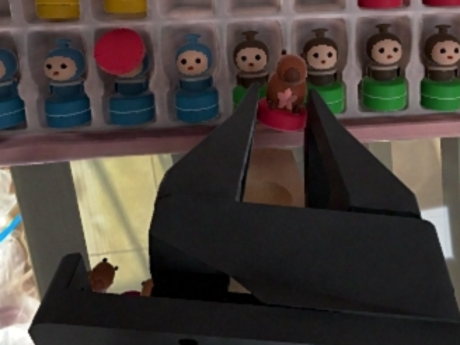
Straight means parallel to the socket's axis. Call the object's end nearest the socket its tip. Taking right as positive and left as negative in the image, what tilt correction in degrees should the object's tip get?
4°

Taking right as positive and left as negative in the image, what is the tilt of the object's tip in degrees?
-4°

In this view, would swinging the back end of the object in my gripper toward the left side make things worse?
No

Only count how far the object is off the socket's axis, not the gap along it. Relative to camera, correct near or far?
Near

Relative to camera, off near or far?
Far

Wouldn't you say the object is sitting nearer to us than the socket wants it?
No

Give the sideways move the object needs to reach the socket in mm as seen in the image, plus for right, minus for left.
-3.0 mm
